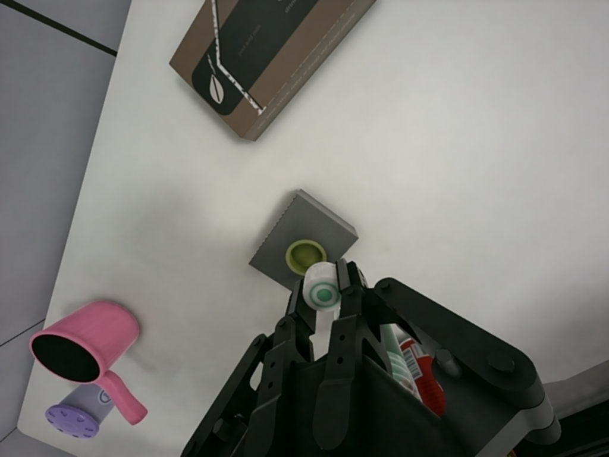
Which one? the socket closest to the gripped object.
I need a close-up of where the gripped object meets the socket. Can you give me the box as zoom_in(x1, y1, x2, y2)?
zoom_in(250, 190, 380, 320)
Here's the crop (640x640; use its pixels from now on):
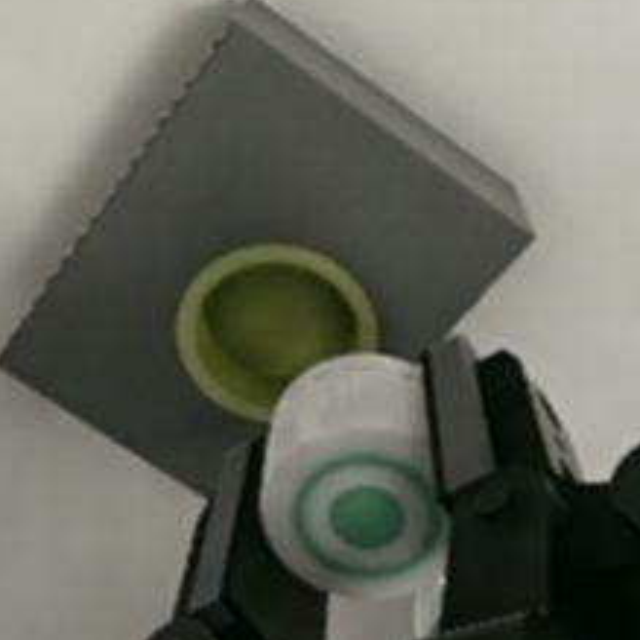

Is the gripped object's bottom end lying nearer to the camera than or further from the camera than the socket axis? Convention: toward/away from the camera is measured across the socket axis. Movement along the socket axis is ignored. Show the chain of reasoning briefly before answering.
Leading end at (366, 437), socket at (276, 337)
Gap along the axis ≈ 35.4 mm
Pushed straight in, it lands at (364, 328)
Its miss has a component of 15.9 px nearer to the camera
Scale that way ≈ 4.57 px/mm
Offset = 15.9 / 4.57 = 3.5 mm
Answer: nearer

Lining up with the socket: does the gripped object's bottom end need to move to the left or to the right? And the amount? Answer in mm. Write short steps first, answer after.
Leading end at (366, 437), socket at (276, 337)
Gap along the axis ≈ 35.4 mm
Pushed straight in, it lands at (364, 328)
Its miss has a component of 87.4 px to the right
Scale that way ≈ 5.19 px/mm
Offset = 87.4 / 5.19 = 16.8 mm
Answer: left, 16.8 mm
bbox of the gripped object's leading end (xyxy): [271, 353, 462, 515]
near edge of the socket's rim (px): (280, 261)
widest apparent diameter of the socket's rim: 166 px
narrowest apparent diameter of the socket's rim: 145 px
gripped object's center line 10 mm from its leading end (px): (366, 476)
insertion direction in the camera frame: [0.08, -0.35, 0.93]
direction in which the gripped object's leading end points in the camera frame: [0.09, -0.34, 0.94]
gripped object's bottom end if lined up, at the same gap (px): (259, 446)
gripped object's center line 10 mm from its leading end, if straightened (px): (366, 476)
